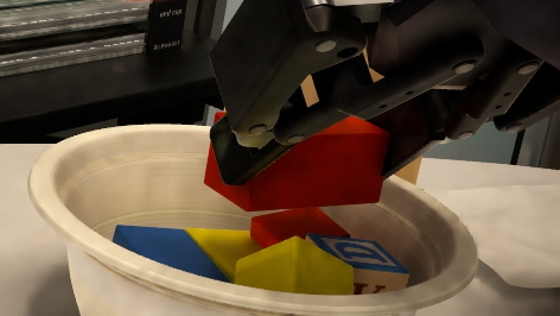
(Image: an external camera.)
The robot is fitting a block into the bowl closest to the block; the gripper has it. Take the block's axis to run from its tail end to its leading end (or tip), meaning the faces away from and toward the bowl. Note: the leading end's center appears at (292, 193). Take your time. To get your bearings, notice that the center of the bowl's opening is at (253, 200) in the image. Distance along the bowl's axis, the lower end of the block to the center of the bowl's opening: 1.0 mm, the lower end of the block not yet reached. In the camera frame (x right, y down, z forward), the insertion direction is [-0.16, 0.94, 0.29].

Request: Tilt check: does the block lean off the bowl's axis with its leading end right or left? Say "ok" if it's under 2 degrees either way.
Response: ok
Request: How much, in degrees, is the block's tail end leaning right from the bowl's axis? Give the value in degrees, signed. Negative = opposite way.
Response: 0
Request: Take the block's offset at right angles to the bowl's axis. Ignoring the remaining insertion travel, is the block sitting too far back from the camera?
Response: Yes.
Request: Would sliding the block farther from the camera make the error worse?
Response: Yes
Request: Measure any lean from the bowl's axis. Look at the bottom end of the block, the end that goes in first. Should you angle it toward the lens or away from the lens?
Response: away
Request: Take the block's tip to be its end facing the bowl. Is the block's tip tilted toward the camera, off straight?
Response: Yes.
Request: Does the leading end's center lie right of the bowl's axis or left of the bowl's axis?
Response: Right
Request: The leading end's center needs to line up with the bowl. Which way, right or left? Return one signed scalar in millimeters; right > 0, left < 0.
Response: -12.6
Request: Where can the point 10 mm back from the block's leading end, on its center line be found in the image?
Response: (296, 167)
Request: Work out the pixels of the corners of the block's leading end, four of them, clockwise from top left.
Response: (202, 183), (332, 176), (379, 203), (246, 213)
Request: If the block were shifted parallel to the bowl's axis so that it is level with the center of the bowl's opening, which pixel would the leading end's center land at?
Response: (291, 196)
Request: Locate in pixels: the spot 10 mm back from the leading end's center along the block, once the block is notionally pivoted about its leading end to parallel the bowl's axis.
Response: (297, 167)
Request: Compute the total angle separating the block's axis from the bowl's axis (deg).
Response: 2
